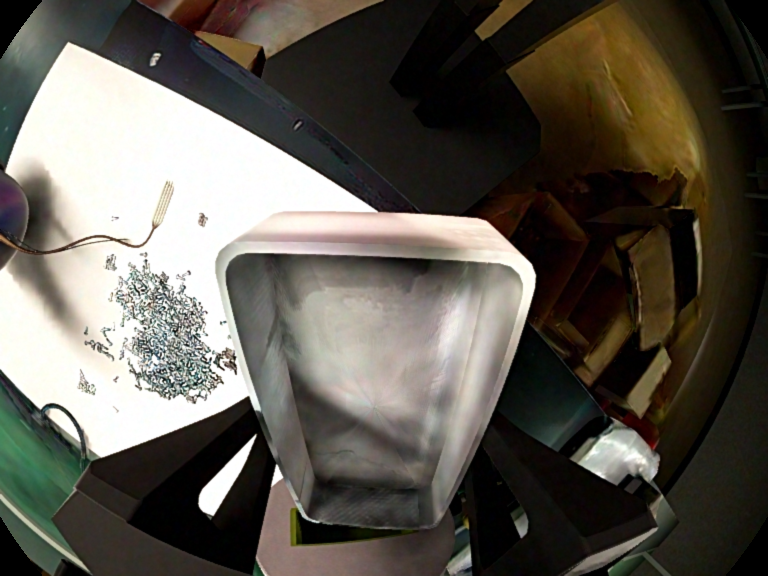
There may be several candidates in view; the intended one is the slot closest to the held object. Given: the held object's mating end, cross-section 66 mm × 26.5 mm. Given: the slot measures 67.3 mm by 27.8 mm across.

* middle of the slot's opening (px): (351, 522)
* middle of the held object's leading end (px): (371, 506)
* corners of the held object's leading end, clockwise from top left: (318, 480), (427, 486), (430, 529), (310, 521)
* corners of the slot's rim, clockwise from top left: (295, 509), (400, 499), (412, 531), (296, 544)
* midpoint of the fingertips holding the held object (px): (373, 399)
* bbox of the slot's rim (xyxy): [295, 499, 412, 544]
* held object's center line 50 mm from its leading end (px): (371, 460)
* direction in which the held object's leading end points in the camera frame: [-0.03, 0.89, 0.45]
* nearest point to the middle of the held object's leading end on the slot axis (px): (350, 494)
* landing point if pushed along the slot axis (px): (371, 534)
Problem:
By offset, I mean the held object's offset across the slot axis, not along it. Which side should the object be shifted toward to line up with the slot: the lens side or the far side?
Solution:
the far side
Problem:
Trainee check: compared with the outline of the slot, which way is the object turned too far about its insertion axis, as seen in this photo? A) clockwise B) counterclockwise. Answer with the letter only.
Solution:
A
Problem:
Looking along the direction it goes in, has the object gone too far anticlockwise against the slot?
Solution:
No
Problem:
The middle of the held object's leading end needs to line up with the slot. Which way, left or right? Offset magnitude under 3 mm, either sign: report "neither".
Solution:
left
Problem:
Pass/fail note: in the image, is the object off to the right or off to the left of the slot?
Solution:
Off to the right
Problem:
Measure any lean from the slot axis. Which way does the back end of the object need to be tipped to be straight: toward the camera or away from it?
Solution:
The back end needs to be tipped away from the camera.
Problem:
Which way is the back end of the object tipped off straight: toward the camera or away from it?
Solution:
The back end is tipped toward the camera.
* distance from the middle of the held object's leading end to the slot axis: 14.4 mm
